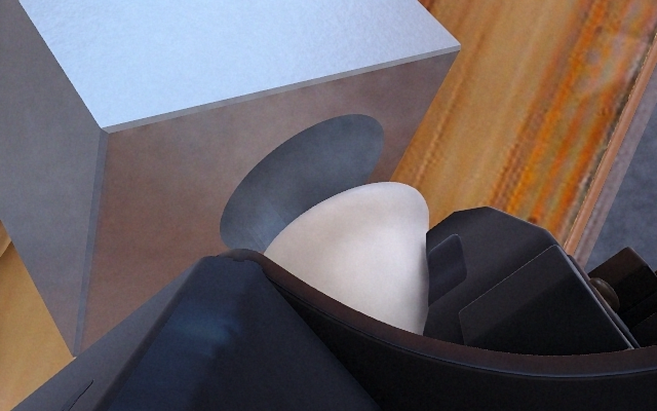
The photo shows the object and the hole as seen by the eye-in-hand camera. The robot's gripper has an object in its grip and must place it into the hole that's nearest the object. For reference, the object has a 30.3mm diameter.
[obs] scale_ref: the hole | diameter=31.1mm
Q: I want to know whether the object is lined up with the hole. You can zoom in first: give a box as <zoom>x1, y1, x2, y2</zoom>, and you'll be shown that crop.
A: <zoom>110, 20, 450, 360</zoom>
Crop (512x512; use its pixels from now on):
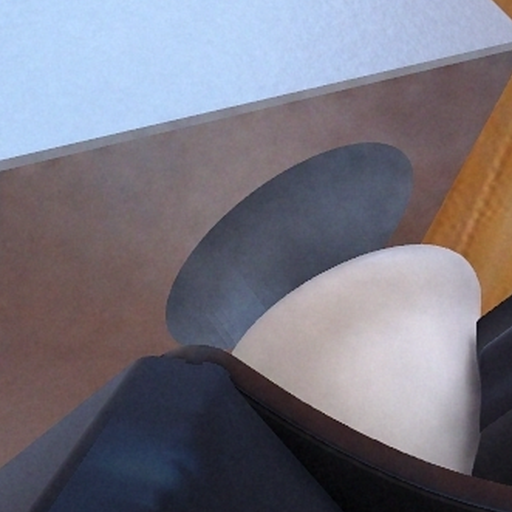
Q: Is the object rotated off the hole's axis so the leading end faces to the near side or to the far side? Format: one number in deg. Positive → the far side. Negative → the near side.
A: 5
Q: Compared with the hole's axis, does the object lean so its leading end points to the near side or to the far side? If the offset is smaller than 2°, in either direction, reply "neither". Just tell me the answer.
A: far side
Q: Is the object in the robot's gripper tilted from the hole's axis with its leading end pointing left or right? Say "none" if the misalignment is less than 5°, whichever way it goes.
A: right
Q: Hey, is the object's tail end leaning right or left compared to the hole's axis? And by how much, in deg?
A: left, 7°
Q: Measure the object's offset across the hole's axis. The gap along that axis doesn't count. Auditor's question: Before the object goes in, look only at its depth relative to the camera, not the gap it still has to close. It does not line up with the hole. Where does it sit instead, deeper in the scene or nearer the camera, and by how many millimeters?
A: Deeper in the scene, 6.8 mm
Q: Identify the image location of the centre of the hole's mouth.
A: x=294, y=252
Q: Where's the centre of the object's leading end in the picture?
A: x=346, y=332
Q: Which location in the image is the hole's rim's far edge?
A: x=329, y=299
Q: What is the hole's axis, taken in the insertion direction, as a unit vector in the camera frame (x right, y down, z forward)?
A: [-0.56, -0.72, 0.41]
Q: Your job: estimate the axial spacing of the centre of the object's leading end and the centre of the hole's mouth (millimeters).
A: 8.1 mm
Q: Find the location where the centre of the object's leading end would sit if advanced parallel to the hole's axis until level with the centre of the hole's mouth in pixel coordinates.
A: x=304, y=278
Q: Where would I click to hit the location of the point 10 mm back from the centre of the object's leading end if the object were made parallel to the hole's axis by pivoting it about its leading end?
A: x=400, y=403
